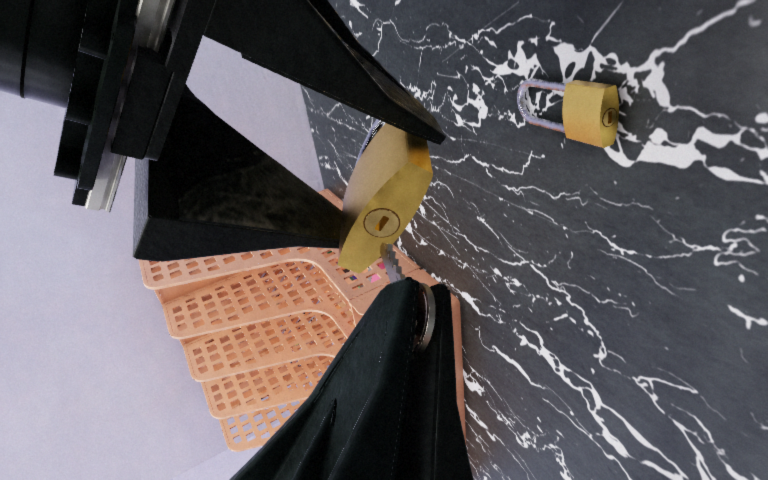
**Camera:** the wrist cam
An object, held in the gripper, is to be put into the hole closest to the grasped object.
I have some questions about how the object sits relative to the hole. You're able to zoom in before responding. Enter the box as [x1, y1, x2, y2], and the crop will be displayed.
[330, 190, 440, 300]
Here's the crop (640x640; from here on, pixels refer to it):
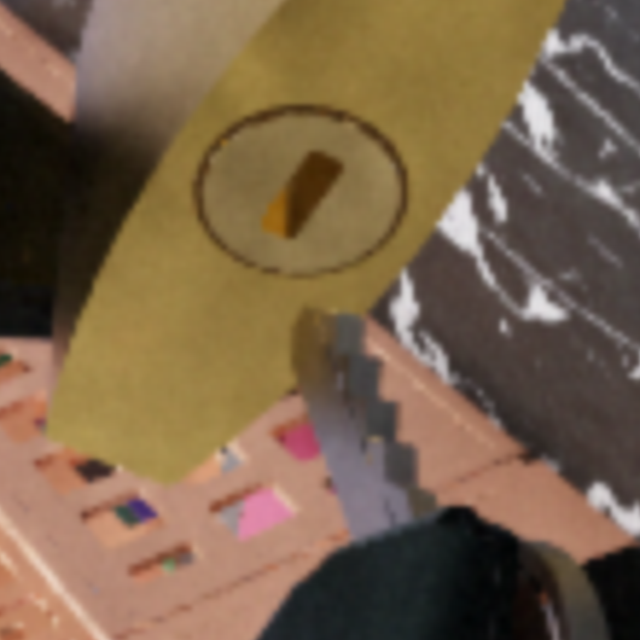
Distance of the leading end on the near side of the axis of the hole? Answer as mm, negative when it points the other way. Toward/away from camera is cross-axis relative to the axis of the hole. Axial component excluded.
0.5
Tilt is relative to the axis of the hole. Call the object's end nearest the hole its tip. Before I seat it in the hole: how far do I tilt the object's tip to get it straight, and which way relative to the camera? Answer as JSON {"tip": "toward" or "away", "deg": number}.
{"tip": "toward", "deg": 3.8}
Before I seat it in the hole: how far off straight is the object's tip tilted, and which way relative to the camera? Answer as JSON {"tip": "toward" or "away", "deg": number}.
{"tip": "away", "deg": 3.8}
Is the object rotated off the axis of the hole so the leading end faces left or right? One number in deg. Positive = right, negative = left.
-11.5
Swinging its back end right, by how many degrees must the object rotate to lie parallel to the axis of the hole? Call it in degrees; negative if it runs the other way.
-11.5
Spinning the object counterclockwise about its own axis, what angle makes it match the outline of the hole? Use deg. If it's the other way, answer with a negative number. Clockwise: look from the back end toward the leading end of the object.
-9.7
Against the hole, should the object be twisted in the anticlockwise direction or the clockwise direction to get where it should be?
clockwise
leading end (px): (311, 320)
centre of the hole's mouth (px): (301, 195)
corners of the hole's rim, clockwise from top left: (310, 147), (348, 163), (292, 242), (255, 226)
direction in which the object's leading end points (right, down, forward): [-0.22, -0.56, 0.80]
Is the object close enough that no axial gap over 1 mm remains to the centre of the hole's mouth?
no
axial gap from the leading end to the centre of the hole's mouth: 11.3 mm
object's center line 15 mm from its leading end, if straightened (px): (317, 521)
